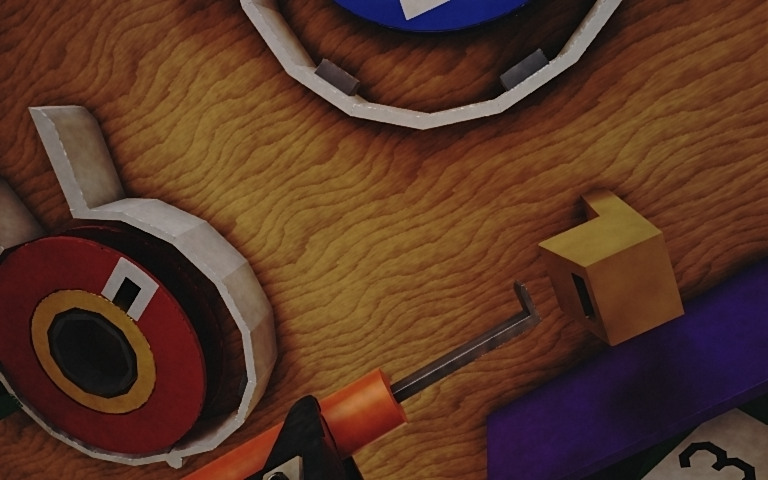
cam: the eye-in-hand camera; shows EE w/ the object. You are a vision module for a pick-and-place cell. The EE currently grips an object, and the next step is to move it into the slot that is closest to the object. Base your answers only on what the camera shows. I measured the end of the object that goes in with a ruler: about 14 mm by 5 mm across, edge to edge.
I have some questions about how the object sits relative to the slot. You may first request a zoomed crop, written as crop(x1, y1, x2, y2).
crop(320, 130, 670, 480)
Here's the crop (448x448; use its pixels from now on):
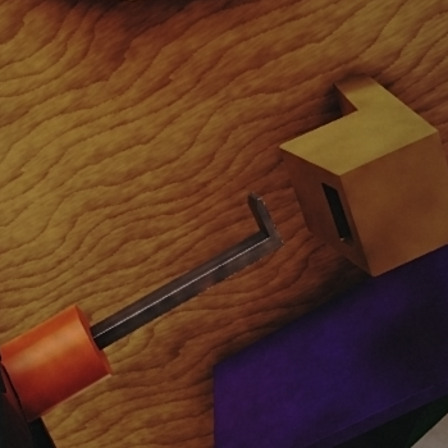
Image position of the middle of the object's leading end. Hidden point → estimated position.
[269, 218]
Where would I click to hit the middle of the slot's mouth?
[338, 216]
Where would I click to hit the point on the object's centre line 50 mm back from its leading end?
[84, 322]
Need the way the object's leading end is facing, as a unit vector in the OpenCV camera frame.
[0.87, -0.48, 0.04]
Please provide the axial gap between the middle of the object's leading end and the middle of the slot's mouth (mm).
12.6 mm
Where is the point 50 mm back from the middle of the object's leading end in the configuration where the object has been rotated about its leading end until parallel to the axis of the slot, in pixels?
[76, 304]
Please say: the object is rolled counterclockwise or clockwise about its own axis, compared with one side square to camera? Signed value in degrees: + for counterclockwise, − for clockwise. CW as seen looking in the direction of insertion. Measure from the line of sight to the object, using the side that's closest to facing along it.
-30.4
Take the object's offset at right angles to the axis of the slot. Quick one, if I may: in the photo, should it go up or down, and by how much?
Down, 5.9 mm
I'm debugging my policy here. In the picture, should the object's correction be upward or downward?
Downward
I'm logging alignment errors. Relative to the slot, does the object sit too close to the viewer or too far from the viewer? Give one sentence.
It sits too far from the viewer.
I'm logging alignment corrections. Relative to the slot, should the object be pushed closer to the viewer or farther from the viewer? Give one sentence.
It should be pushed closer to the viewer.
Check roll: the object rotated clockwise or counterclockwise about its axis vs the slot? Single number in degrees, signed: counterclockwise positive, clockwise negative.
-1.4
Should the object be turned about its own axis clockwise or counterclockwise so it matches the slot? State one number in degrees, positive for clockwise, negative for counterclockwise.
-1.4
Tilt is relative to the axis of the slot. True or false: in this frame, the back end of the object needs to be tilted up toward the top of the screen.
True
